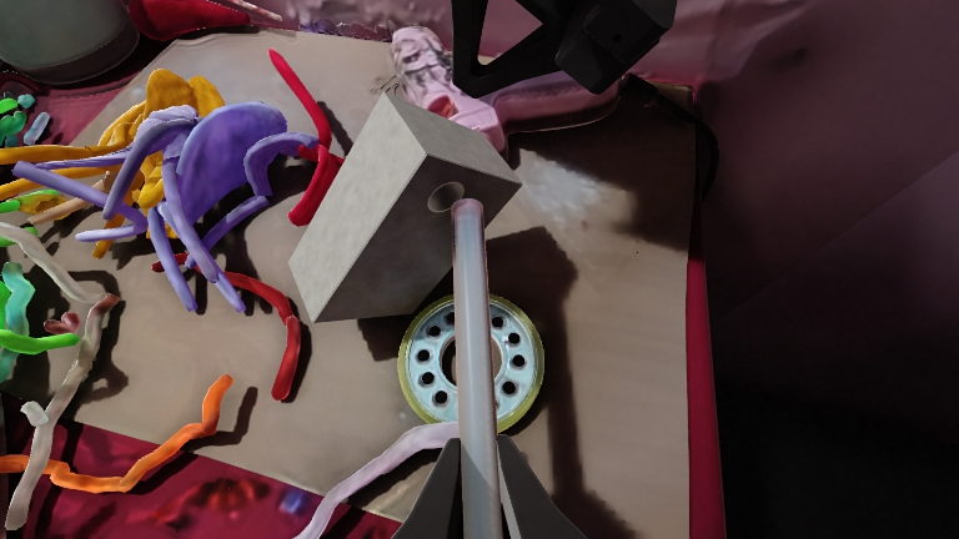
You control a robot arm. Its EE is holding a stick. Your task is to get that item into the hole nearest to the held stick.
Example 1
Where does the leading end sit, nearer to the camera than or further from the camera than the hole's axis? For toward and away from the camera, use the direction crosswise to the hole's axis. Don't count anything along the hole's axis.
further
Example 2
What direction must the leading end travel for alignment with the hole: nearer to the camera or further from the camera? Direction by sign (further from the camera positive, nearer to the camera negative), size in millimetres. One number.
-3.6
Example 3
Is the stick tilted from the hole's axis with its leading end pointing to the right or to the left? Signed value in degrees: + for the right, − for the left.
27
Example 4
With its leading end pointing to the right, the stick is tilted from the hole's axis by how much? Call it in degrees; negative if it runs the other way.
27
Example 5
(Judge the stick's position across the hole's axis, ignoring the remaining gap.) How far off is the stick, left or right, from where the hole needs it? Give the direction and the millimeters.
3.7 mm right
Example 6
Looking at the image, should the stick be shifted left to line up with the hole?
Yes
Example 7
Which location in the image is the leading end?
(467, 207)
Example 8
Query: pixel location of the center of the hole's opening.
(446, 197)
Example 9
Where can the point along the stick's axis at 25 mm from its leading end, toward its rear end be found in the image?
(470, 280)
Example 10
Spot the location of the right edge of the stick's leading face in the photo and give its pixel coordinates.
(482, 204)
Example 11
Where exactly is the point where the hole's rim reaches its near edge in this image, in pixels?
(439, 188)
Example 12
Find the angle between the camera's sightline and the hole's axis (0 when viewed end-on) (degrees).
54
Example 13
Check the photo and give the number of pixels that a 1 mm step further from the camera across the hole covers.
1.9
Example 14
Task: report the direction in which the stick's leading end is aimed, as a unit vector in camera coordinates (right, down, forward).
[-0.05, -0.92, 0.39]
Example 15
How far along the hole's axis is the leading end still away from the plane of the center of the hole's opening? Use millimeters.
5.0 mm
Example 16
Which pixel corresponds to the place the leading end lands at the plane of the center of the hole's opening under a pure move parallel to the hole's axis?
(459, 196)
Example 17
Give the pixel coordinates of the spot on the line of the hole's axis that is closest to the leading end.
(453, 208)
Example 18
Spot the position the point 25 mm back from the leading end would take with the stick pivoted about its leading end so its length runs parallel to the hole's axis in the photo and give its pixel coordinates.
(508, 267)
